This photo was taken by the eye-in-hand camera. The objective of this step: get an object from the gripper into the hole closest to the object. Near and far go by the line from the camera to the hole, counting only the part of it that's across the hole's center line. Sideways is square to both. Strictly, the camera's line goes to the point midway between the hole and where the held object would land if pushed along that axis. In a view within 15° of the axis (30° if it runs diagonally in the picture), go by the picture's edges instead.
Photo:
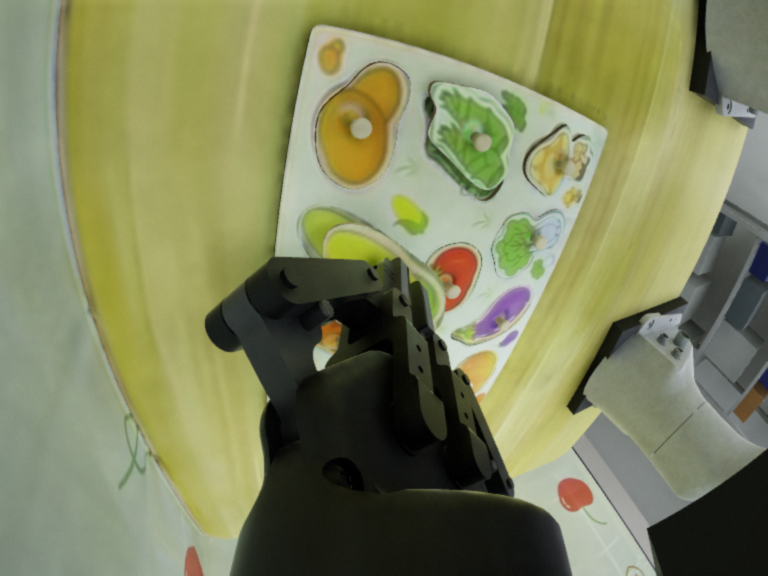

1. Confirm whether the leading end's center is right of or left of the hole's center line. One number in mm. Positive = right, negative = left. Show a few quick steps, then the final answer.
Leading end at x=384, y=286, hole at x=353, y=258
Gap along the axis ≈ 35.7 mm
Pushed straight in, it lands at x=366, y=253
Its miss has a component of 12.9 px right
Scale that way ≈ 1.65 px/mm
Offset = 12.9 / 1.65 = 7.8 mm
Answer: 7.8

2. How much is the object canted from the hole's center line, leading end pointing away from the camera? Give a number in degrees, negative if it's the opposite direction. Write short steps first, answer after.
If it were straight, the object would be seen about 39° from end-on
It's seen about 26° from end-on
Its back end leans 39 - 26 = 13° closer to the camera, so its leading end points farther from the camera
Answer: 13
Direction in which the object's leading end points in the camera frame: [-0.19, -0.40, 0.90]
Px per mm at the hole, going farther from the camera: 1.4
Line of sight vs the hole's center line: 33 deg
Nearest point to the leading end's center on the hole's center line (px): x=370, y=291
